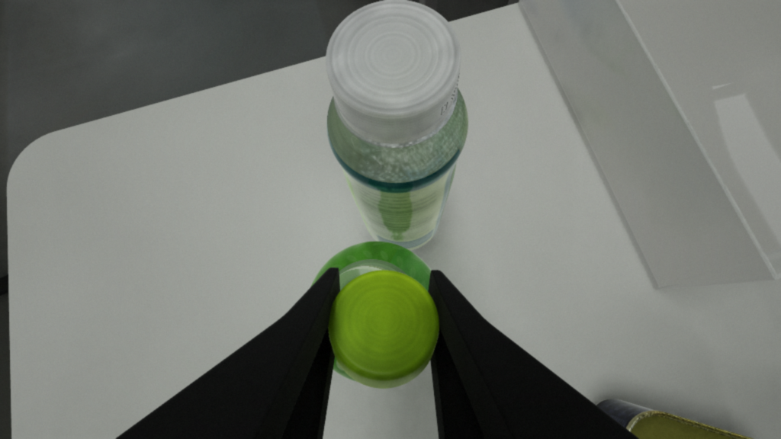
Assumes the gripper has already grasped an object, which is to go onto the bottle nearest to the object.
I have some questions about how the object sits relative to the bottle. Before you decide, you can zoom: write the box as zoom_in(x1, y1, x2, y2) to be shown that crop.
zoom_in(310, 209, 540, 439)
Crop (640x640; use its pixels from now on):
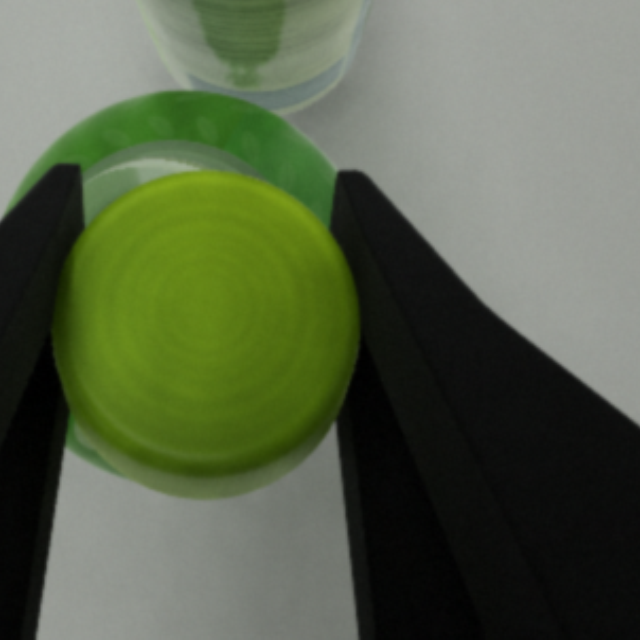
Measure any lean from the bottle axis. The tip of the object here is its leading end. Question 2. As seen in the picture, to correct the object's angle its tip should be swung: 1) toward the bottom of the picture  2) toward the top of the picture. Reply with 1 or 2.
2
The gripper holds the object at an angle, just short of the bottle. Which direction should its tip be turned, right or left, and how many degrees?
Right, 4 degrees
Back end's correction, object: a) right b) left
b
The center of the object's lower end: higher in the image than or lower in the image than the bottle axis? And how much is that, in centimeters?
0.7 cm lower
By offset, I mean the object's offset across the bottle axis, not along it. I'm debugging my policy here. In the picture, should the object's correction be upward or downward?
Upward
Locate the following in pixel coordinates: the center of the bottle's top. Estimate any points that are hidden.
[139, 276]
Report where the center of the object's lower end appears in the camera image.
[205, 342]
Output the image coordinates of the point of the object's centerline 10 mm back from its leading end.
[206, 312]
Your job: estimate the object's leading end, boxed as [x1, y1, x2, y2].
[59, 207, 351, 500]
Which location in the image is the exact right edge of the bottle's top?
[250, 276]
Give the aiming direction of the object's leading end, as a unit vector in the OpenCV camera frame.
[-0.02, 0.55, 0.84]
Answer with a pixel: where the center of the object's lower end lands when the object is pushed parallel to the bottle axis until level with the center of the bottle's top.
[212, 337]
